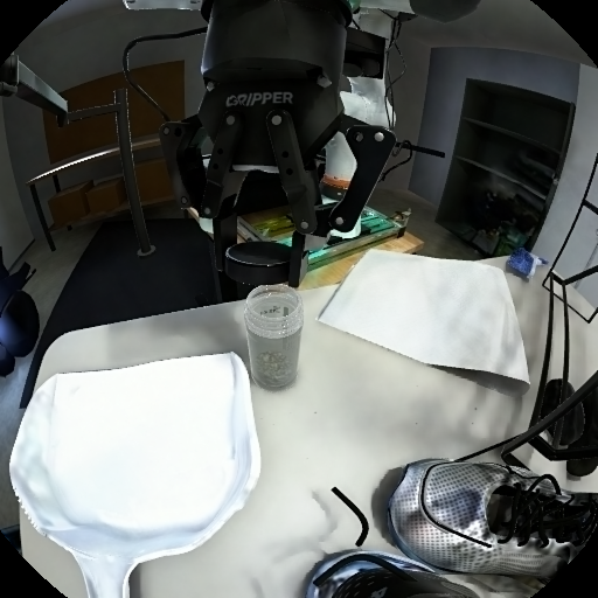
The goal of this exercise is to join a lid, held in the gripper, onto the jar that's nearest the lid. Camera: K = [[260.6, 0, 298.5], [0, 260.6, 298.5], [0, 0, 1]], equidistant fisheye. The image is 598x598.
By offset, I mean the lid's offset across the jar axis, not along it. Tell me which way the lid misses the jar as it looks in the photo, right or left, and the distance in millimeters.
Left, 8.9 millimeters

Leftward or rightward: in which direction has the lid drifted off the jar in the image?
Leftward

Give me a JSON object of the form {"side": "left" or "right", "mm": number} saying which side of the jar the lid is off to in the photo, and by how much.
{"side": "left", "mm": 8.9}

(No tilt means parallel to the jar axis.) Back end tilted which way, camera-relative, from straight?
Away from the camera.

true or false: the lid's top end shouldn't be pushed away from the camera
true

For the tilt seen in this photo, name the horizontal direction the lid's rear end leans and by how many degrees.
Right, 2.7°

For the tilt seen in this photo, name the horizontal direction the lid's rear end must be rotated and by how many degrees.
Left, 2.7°

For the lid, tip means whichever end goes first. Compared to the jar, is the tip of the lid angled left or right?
Left.
